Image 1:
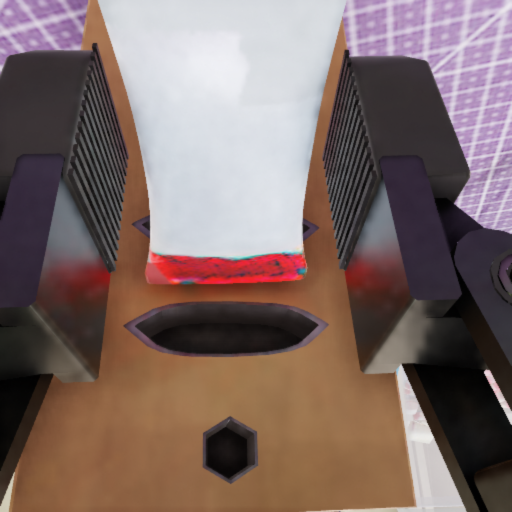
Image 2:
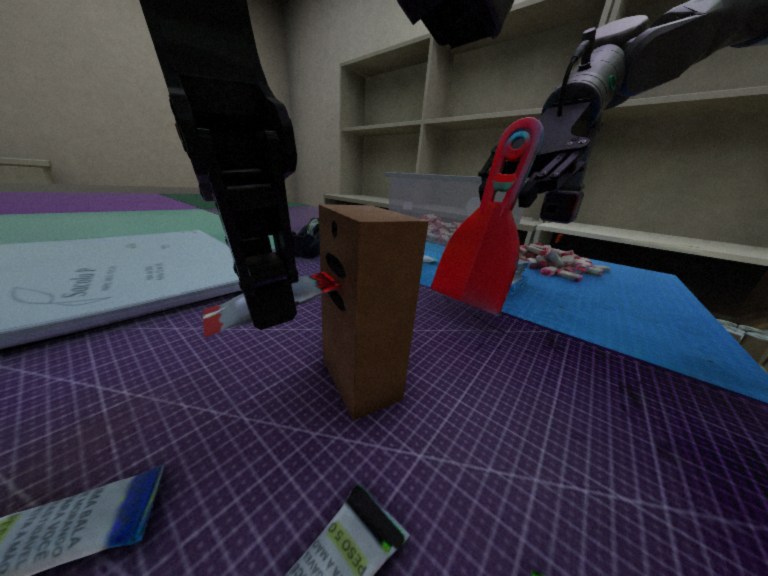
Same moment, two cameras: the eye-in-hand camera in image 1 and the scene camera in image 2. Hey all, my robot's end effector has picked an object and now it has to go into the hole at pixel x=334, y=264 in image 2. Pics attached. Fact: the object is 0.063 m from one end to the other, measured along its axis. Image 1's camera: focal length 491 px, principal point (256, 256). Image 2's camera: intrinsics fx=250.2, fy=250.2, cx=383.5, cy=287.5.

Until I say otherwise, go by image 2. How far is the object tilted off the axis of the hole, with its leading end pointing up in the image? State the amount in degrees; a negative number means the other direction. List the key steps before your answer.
Leading end at (332, 278)
50 mm back along its center line: (234, 312)
If it were straight, that would be at (228, 291)
The difference has a component of 21.6 px down in the image
At about 2.13 px/mm, that's 21.6 / 2.13 = 10.1 mm
Its tail end leans asin(10.1 / 50) = 12° that way, so its leading end points up in the image
So: +12
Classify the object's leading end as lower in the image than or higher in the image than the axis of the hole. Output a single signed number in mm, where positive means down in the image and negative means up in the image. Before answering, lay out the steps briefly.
Leading end at (332, 278), hole at (334, 264)
Gap along the axis ≈ 1.3 mm
Pushed straight in, it lands at (334, 278)
Its miss has a component of 14.0 px down in the image
Scale that way ≈ 1.8 px/mm
Offset = 14.0 / 1.8 = 7.8 mm
So: +7.8
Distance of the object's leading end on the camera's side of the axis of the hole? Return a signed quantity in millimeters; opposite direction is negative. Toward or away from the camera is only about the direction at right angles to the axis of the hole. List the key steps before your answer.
Image 2: leading end at (332, 278), hole at (334, 264)
Image 1: leading end at (226, 281), hole at (229, 328)
Let g be the gap along the axis, d the offset away from image 2's camera, and s the offset downward in image 2
s ≈ 7.8 mm
In image 2 it looks 2.0 mm out along the axis: 0.95 g + 0.31 d - 0.01 s = 2.0
In image 1 it looks -2.4 mm across the axis (right is positive): 0.82 d - 0.58 s = -2.4
Solving: g = 1.3 mm, d = 2.6 mm
So: -2.6
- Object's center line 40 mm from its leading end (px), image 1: (222, 83)
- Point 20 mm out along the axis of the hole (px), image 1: (239, 286)
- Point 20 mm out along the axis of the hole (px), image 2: (297, 268)
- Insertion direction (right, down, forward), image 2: [0.87, -0.14, 0.47]
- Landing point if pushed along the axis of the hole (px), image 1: (226, 283)
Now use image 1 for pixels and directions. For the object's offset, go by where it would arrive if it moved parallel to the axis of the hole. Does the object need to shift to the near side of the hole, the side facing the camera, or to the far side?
near
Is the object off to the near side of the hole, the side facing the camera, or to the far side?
far
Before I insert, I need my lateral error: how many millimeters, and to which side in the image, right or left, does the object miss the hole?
2.0 mm, left
